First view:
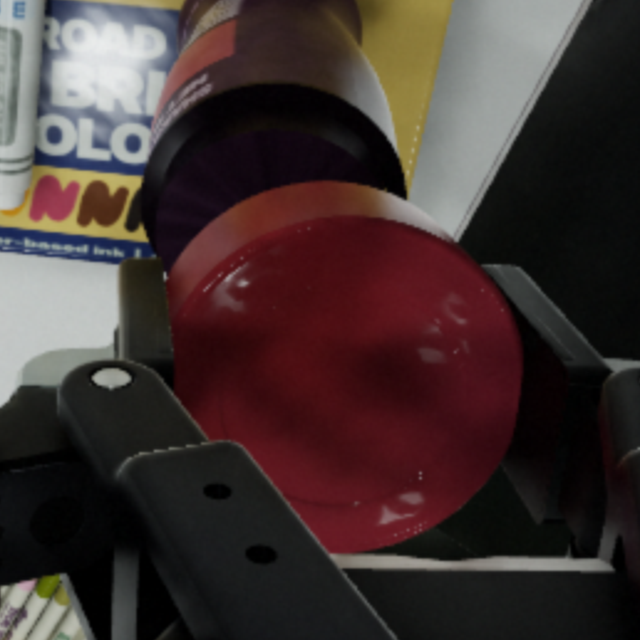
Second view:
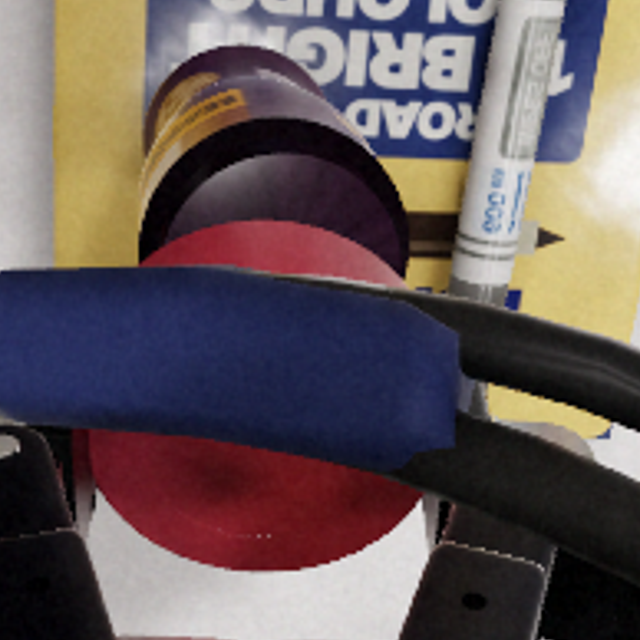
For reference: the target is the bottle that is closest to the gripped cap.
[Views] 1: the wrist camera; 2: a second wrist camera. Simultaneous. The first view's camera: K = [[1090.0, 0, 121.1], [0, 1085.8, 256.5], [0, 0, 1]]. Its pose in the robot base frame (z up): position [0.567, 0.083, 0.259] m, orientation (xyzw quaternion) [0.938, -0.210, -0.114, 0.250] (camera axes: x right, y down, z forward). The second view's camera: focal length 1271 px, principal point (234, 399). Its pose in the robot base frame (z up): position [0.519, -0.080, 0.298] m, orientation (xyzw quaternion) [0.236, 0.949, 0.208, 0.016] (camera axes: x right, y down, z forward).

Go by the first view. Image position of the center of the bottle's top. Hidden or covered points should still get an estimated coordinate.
(271, 236)
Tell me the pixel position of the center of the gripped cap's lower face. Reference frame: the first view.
(316, 341)
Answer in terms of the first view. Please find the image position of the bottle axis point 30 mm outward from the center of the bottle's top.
(273, 332)
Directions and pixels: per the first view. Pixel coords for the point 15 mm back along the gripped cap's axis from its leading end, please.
(334, 380)
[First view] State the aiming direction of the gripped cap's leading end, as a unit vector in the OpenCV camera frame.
[0.01, -0.29, 0.96]
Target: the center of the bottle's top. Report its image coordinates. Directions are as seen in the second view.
(281, 273)
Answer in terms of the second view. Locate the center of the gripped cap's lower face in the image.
(263, 363)
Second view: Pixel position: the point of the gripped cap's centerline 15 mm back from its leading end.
(262, 427)
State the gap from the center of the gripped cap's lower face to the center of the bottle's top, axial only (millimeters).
35 mm
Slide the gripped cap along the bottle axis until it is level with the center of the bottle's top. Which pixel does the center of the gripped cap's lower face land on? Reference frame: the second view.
(245, 287)
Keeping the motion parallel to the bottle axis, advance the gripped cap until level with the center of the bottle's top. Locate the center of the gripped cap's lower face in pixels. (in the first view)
(308, 226)
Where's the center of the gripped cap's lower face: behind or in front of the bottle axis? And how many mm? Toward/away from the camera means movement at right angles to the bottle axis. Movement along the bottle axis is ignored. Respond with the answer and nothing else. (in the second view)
Behind, 1 mm
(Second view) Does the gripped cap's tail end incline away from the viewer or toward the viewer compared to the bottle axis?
Away
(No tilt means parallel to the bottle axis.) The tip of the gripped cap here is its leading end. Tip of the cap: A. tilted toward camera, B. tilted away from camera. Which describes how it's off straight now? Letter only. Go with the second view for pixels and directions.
A
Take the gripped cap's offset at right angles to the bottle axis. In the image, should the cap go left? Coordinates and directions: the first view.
Yes
